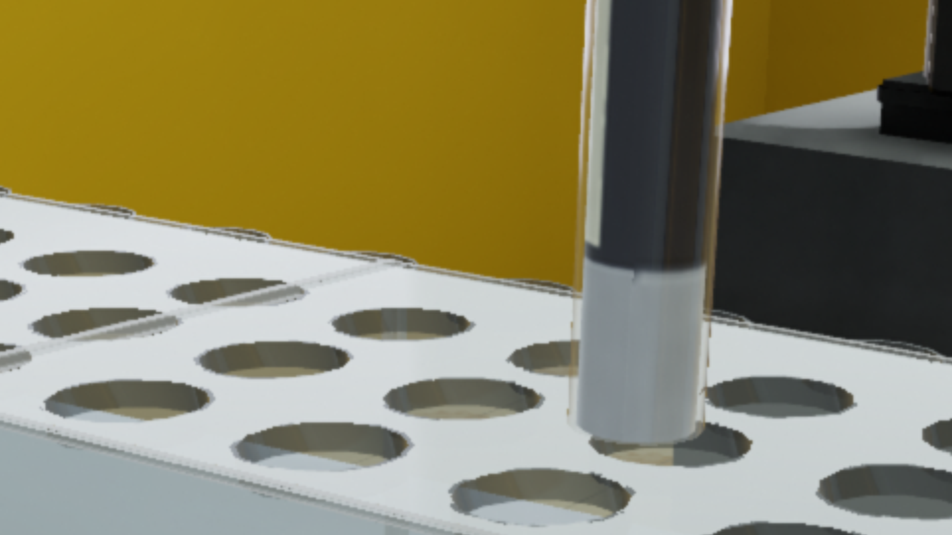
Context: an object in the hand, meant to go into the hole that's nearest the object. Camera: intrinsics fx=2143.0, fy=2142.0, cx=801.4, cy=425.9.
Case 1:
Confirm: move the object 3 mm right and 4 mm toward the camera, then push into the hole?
No. That move goes the wrong way. Move the object 3 mm right and 4 mm away from the camera. Then push it straight in.
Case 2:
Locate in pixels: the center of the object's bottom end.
x=635, y=424
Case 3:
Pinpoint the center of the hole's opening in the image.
x=671, y=443
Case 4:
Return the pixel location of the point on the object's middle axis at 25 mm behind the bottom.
x=655, y=63
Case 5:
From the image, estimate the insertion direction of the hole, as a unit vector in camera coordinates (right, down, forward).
[-0.06, 0.96, 0.29]
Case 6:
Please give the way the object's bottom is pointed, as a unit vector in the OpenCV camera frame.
[-0.08, 0.95, 0.30]
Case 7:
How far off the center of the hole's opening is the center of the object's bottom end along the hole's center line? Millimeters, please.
3 mm
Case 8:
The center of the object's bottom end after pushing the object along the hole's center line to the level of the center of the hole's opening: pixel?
x=634, y=460
